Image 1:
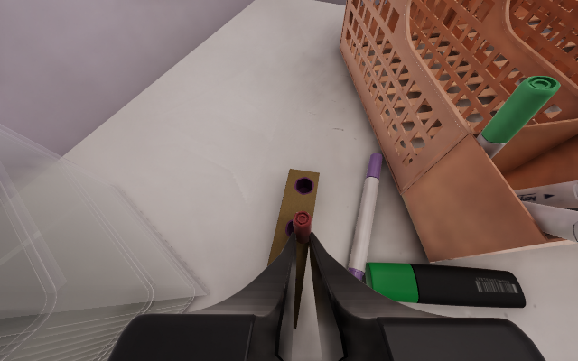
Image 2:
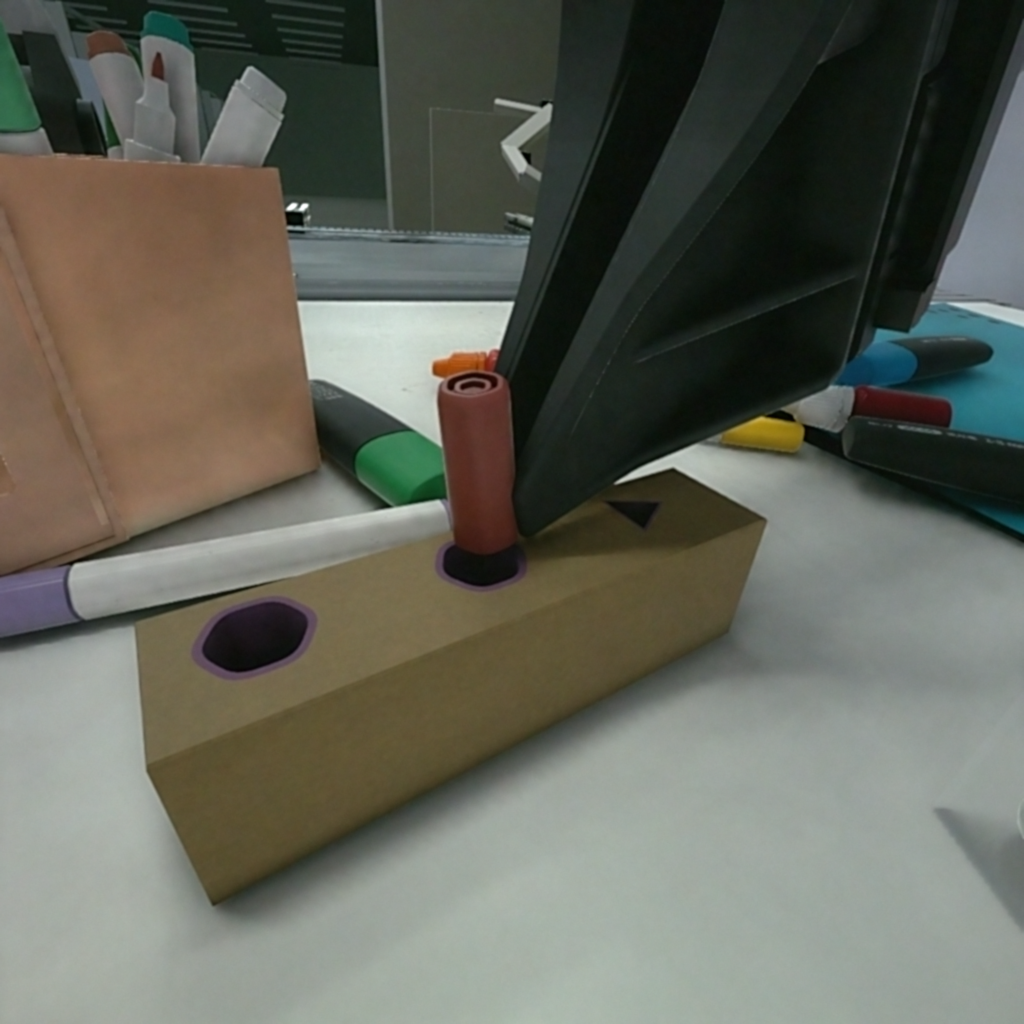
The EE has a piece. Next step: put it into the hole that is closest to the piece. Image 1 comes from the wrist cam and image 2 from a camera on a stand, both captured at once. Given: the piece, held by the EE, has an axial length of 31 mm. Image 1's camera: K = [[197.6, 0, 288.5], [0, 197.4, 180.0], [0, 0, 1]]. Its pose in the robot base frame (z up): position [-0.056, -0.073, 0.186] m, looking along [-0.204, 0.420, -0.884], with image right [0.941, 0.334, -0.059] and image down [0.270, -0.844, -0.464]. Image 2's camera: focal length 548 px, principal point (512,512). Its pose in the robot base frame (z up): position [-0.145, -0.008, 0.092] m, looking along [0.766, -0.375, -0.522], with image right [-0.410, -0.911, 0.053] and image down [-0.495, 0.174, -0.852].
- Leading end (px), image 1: (302,235)
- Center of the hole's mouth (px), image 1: (296,229)
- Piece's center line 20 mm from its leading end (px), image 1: (302,225)
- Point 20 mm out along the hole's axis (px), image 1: (295,221)
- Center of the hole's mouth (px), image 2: (481,560)
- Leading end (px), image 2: (486,533)
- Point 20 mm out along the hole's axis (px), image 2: (484,461)
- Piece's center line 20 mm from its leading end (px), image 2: (477,442)
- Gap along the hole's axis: 1 mm
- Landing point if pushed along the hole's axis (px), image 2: (485,538)
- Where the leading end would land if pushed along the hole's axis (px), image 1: (302,235)
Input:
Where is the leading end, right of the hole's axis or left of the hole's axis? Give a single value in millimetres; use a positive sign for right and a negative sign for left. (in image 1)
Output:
5
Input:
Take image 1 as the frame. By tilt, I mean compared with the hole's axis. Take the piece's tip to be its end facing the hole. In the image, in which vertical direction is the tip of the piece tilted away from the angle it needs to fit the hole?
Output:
Down
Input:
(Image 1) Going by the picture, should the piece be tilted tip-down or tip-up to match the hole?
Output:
tip-up
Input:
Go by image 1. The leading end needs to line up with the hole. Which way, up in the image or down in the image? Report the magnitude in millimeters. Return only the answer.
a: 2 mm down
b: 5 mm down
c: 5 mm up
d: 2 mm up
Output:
c
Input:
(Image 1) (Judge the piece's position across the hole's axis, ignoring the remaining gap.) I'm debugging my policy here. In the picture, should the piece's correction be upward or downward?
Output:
Upward
